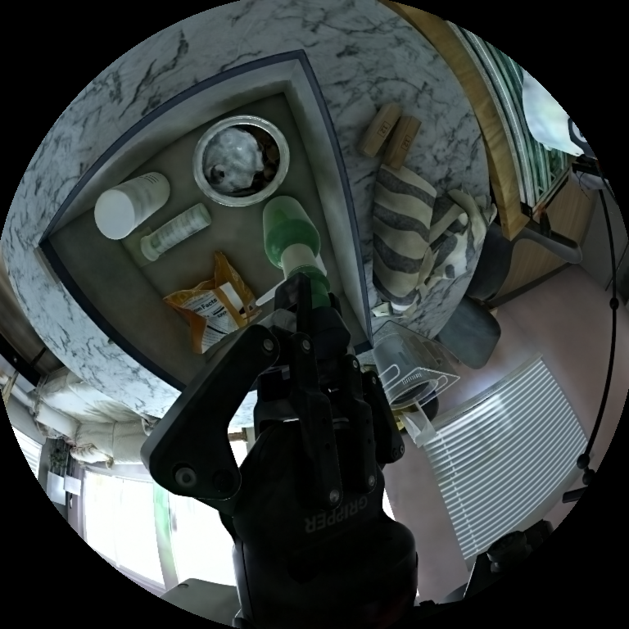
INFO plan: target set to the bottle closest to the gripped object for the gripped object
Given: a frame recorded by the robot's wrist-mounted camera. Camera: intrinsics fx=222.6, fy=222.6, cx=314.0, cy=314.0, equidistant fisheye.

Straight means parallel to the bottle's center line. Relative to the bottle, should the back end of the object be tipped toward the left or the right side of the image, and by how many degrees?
Toward the left side, 4 degrees

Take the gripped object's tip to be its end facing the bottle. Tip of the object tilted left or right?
Left

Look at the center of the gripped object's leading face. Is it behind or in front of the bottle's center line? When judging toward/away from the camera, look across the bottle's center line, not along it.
in front
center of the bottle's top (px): (313,308)
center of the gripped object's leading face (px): (319,323)
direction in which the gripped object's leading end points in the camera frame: [-0.28, -0.65, 0.71]
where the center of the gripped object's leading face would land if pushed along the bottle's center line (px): (313,305)
